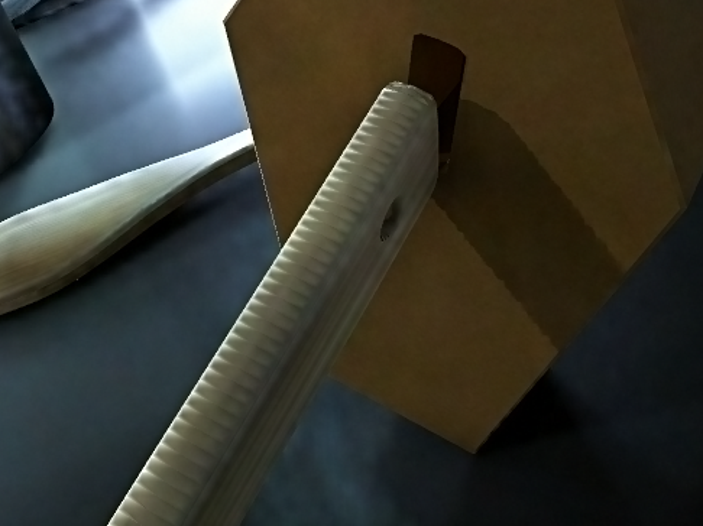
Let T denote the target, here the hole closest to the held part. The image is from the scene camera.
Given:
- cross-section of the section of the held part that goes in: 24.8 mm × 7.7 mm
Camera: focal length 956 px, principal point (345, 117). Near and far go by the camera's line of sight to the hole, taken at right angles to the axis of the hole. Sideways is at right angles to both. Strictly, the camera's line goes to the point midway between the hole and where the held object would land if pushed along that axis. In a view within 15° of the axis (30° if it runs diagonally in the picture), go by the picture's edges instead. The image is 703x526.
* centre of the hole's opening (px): (430, 107)
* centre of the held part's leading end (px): (420, 125)
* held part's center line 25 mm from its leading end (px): (336, 256)
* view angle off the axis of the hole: 45°
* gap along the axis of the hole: 2.6 mm
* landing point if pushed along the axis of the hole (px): (428, 116)
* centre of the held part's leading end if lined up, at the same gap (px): (423, 117)

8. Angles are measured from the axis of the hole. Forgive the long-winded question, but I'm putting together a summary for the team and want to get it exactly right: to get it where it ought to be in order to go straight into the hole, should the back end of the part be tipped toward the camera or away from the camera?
Toward

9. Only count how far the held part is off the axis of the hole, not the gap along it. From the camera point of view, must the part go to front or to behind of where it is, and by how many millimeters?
To front, 1.8 mm

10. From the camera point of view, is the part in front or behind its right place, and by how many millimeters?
Behind, 1.8 mm
